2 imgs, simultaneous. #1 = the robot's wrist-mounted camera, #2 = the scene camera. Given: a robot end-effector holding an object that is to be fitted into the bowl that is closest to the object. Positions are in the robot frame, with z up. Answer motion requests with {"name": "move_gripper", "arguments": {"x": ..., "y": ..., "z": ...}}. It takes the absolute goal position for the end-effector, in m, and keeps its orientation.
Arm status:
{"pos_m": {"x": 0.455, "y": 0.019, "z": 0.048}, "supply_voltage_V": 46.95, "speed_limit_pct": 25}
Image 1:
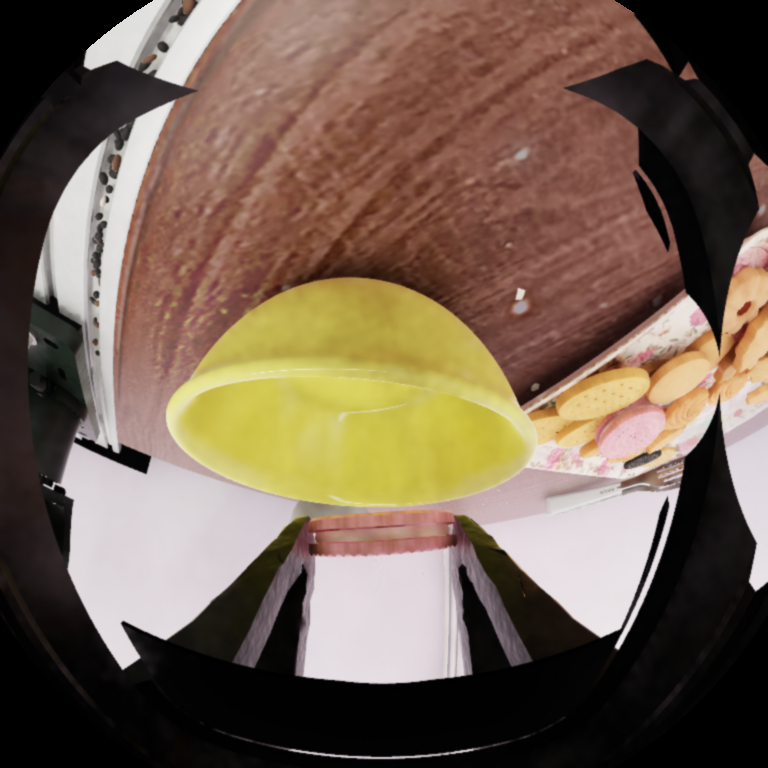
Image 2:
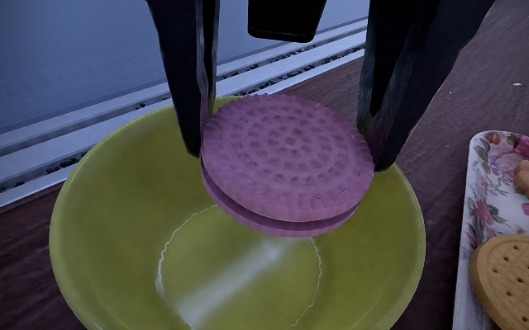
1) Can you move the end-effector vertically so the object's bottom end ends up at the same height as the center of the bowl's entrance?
{"name": "move_gripper", "arguments": {"x": 0.455, "y": 0.019, "z": 0.035}}

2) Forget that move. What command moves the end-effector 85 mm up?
{"name": "move_gripper", "arguments": {"x": 0.455, "y": 0.019, "z": 0.133}}

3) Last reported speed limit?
25%
